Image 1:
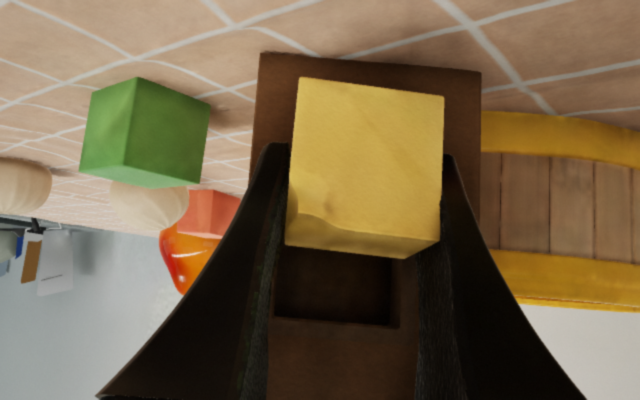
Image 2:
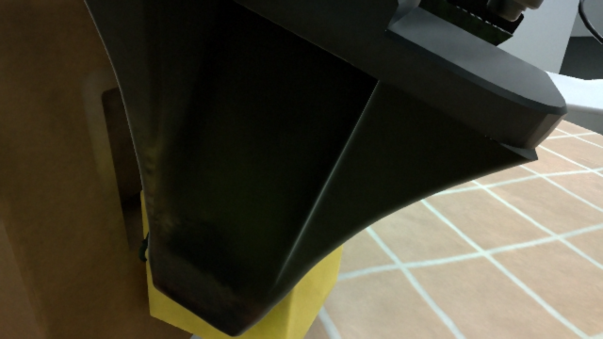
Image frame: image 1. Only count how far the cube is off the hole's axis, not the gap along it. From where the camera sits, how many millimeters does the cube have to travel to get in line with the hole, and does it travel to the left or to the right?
2.6 mm, to the left

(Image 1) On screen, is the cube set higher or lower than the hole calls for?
higher

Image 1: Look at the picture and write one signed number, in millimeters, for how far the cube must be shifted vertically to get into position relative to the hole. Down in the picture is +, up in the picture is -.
+18.6 mm

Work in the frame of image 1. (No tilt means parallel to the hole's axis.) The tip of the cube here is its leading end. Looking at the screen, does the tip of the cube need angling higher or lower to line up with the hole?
Higher

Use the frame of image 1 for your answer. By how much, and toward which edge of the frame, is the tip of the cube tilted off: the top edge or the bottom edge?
4° toward the bottom edge

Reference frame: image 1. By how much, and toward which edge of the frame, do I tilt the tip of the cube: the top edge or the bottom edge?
4° toward the top edge

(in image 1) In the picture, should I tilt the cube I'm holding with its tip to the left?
No
